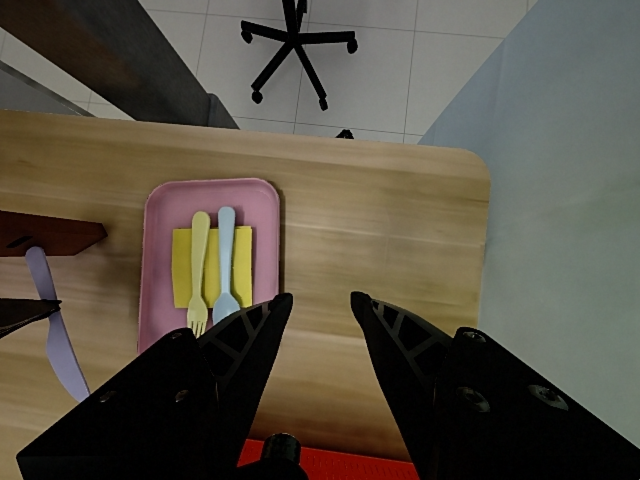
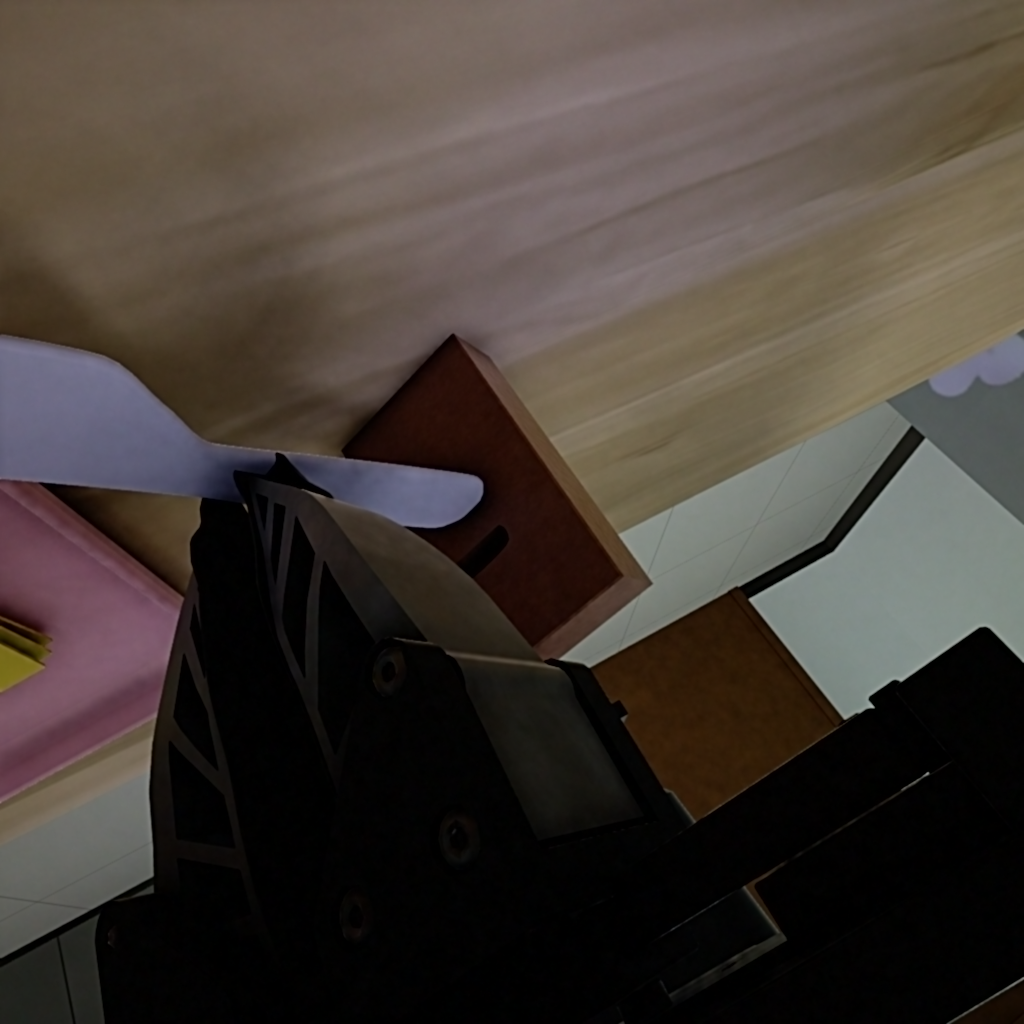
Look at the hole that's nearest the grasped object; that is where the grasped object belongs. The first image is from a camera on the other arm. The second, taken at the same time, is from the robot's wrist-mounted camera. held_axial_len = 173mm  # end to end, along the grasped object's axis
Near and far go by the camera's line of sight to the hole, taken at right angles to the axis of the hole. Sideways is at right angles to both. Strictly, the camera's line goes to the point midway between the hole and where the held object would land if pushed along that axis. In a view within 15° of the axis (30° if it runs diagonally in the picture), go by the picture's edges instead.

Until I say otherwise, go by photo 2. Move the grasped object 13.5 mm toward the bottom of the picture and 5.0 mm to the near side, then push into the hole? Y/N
No. Tilt the grasped object's back end 5° toward the top of the picture and 4° to the far side, pivoting on its leading end. Then make that move, and slide it straight in.
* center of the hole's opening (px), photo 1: (18, 241)
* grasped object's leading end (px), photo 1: (32, 247)
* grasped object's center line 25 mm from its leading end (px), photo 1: (38, 267)
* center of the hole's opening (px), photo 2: (476, 559)
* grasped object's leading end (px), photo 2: (470, 506)
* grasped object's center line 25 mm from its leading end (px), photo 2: (415, 498)
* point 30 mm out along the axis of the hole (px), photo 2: (405, 544)
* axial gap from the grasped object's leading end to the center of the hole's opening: 2.3 mm
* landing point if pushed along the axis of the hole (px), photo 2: (474, 508)
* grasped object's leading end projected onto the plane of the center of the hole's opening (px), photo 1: (31, 245)
